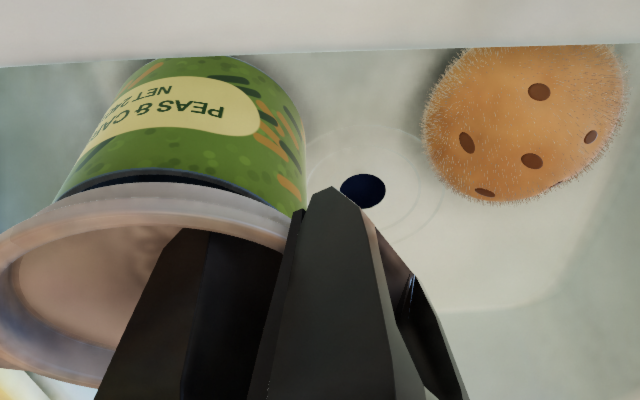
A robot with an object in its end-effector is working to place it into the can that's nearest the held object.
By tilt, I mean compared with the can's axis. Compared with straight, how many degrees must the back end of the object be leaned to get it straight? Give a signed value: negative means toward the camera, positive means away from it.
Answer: -4°

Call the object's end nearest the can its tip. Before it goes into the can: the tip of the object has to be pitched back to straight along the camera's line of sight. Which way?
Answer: Away from the lens

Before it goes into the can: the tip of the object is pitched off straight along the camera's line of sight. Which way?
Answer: Toward the lens

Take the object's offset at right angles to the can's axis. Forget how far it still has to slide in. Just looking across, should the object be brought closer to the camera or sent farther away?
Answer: farther away

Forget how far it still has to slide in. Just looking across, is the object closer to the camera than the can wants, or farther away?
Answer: closer

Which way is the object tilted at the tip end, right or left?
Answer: Left
